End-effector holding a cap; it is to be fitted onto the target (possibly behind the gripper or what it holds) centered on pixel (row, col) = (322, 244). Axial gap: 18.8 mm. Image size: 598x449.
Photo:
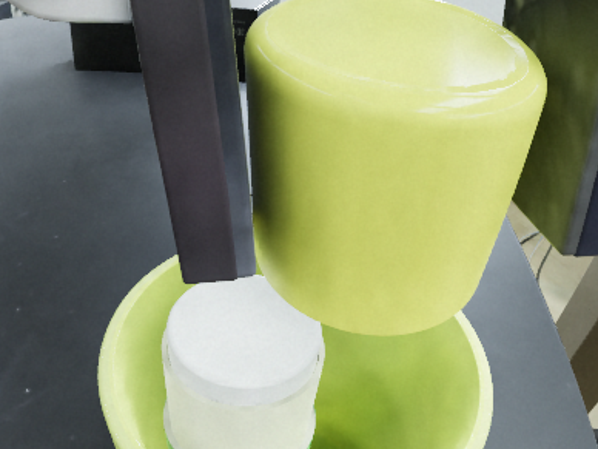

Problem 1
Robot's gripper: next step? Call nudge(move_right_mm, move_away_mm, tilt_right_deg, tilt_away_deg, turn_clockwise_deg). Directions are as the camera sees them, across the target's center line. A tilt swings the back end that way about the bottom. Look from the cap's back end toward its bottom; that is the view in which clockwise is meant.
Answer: nudge(-16.2, -0.2, 4, 8, 0)
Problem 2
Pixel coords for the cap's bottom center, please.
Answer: (369, 241)
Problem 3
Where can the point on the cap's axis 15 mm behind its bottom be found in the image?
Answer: (384, 148)
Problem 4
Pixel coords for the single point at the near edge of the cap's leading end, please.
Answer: (366, 336)
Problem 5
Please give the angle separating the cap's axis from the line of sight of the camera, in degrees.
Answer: 46
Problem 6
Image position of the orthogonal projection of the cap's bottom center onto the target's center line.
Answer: (249, 224)
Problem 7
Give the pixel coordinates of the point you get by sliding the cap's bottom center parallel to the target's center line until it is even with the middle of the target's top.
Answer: (346, 337)
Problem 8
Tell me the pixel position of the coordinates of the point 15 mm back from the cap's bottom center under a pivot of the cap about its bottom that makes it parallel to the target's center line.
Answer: (392, 140)
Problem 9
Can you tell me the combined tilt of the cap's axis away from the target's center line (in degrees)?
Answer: 9
